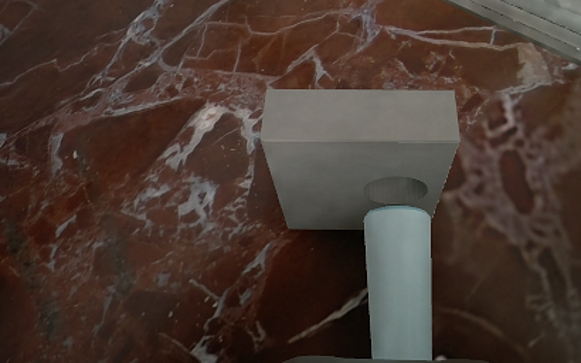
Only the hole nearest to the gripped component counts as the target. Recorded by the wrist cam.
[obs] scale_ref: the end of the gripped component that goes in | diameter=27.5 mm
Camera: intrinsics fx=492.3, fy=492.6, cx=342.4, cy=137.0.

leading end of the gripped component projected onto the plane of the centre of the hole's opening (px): [395, 185]
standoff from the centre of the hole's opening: 13 mm
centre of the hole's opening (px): [395, 191]
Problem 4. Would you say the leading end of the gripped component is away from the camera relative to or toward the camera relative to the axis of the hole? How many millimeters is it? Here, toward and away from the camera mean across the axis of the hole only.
toward, 6 mm
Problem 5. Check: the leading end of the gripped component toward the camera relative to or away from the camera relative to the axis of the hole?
toward
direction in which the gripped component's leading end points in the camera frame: [0.01, -0.90, 0.44]
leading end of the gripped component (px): [396, 212]
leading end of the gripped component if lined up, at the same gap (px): [396, 217]
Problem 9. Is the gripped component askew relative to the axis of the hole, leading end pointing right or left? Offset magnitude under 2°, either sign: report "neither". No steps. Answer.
neither
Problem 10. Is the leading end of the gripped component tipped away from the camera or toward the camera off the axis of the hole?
toward
